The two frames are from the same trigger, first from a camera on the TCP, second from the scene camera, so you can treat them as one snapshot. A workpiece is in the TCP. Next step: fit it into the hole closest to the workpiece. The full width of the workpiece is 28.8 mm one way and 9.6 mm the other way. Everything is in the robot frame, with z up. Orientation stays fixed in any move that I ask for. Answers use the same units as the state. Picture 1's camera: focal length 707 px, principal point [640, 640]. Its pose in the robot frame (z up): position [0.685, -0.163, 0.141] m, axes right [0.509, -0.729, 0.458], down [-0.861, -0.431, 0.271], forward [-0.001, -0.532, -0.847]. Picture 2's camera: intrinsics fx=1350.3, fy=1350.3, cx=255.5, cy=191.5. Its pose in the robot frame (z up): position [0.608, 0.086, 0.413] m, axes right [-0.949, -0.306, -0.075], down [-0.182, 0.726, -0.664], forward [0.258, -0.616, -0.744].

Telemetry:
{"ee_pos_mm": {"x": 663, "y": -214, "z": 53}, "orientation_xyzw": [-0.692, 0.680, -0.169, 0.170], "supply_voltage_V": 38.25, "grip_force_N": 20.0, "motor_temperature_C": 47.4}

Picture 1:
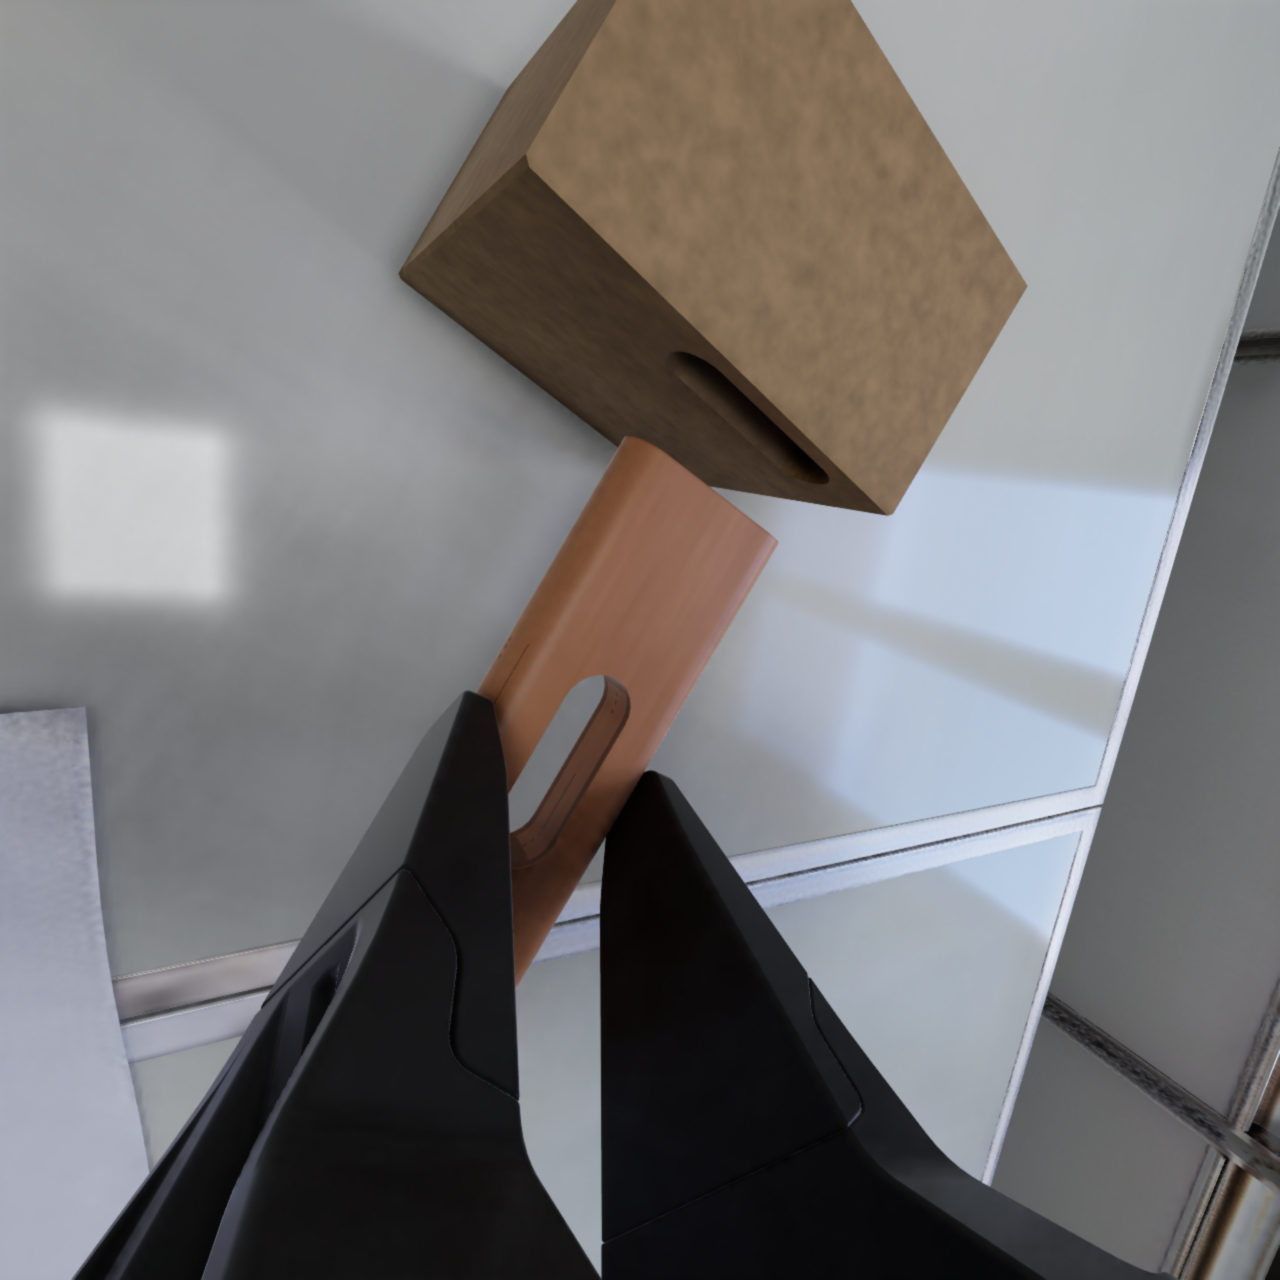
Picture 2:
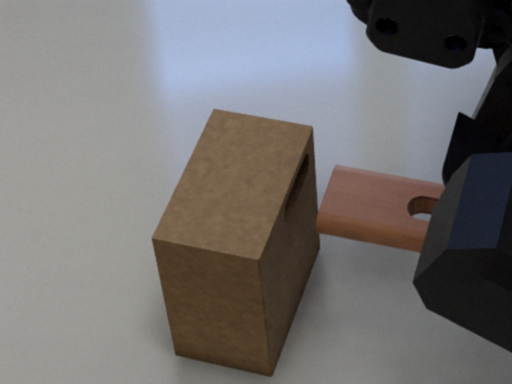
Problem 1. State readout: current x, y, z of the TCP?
{"x": 663, "y": -214, "z": 53}
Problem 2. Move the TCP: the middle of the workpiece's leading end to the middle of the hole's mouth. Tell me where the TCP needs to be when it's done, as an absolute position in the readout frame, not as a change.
{"x": 673, "y": -211, "z": 59}
